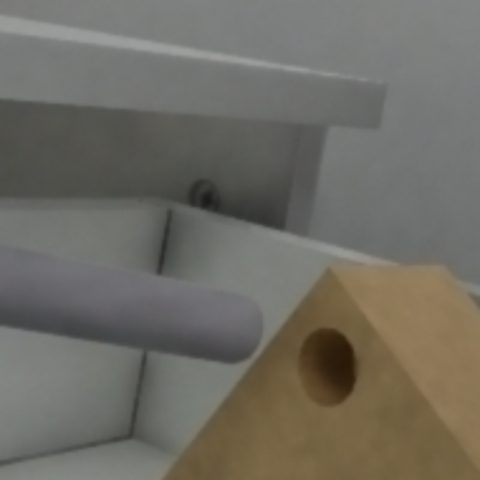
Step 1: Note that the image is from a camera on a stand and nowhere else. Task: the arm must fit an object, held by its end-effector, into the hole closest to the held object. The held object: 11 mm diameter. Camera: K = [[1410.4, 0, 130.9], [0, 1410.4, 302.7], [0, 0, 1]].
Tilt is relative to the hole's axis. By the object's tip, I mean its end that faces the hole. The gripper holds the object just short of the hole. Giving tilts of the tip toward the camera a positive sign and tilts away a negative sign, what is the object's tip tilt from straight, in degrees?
+5°
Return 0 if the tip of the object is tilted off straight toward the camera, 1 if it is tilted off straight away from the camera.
0
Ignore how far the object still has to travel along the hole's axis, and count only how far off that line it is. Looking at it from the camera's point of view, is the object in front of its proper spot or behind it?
behind
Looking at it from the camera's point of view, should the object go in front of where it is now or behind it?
front
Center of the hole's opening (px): (326, 367)
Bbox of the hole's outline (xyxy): [297, 327, 357, 407]
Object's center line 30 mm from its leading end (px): (85, 300)
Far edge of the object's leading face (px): (222, 332)
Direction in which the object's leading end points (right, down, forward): [0.80, 0.15, 0.58]
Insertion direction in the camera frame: [0.76, -0.01, 0.65]
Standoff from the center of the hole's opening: 11.2 mm
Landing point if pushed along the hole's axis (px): (294, 328)
